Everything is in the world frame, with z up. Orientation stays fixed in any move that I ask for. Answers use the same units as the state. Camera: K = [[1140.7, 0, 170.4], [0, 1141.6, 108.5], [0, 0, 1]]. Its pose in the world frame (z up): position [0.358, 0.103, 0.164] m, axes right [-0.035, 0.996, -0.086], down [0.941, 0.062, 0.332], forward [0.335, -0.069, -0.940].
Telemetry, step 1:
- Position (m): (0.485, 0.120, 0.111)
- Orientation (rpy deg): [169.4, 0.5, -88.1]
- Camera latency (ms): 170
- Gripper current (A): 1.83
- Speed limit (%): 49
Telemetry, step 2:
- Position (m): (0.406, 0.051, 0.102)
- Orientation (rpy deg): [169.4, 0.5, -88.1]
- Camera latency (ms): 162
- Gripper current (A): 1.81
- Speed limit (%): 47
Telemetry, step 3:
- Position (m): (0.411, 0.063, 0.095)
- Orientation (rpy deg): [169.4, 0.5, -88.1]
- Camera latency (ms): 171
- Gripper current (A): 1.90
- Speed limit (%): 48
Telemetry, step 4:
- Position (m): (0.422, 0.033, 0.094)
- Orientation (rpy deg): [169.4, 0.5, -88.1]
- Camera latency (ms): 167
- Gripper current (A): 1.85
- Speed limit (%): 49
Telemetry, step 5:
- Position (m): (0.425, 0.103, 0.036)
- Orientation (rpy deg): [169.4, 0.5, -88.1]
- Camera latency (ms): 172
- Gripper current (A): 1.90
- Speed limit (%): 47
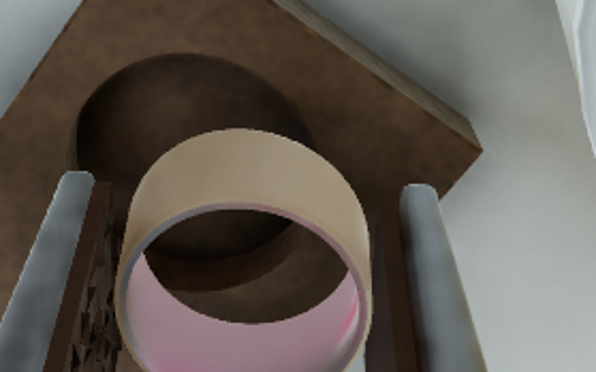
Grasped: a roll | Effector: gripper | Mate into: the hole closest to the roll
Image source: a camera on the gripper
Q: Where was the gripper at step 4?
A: (0.422, 0.033, 0.094)
